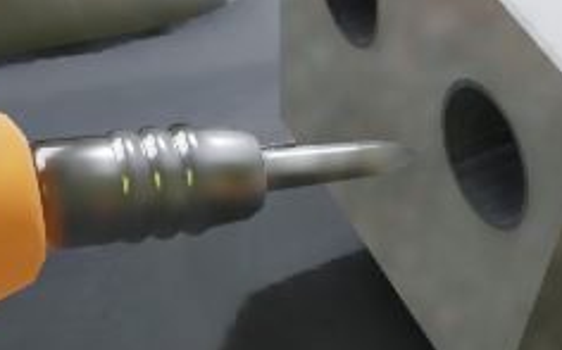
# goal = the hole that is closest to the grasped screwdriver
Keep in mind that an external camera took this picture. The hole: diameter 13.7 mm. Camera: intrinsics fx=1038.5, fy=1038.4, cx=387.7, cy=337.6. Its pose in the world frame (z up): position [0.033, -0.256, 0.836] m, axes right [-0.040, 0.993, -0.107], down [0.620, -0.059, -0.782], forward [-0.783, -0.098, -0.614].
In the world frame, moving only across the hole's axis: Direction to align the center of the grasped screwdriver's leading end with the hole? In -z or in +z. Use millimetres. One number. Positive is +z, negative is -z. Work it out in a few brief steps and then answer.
Move down in the image ≈ 2.6 mm, along [0.45, 0.28, -0.85]
Move away from the camera ≈ -2.1 mm, along [-0.72, -0.45, -0.53]
z: 2.6 × -0.85 + -2.1 × -0.53 = -1.1 mm
Answer: -1.1

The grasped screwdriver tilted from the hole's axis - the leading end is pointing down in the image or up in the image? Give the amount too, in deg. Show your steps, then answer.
Leading end at [413, 153]
30 mm back along its center line: [94, 190]
If it were straight, that would be at [113, 264]
The difference has a component of 75.5 px up in the image
At about 11.97 px/mm, that's 75.5 / 11.97 = 6.3 mm
Its back end leans asin(6.3 / 30) = 12° that way, so its leading end points down in the image
Answer: 12° down

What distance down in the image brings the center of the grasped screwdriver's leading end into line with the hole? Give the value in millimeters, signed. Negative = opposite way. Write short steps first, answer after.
Leading end at [413, 153], hole at [482, 156]
Gap along the axis ≈ 5.8 mm
Pushed straight in, it lands at [464, 134]
Its miss has a component of 26.9 px up in the image
Scale that way ≈ 10.46 px/mm
Offset = 26.9 / 10.46 = 2.6 mm
Answer: 2.6

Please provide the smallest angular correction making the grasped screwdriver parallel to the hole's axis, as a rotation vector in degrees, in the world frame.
[10, 6, 4]

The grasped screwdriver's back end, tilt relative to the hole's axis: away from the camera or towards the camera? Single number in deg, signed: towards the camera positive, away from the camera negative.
3

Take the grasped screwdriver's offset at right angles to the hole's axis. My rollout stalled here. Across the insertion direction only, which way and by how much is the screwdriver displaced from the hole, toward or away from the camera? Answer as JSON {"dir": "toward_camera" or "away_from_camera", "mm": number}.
{"dir": "away_from_camera", "mm": 2.1}

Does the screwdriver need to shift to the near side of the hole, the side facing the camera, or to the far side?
near
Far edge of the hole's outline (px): [452, 167]
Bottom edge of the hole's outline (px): [506, 224]
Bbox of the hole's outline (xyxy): [444, 86, 524, 224]
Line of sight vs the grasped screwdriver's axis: 64°
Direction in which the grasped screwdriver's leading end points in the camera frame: [0.90, -0.17, 0.39]
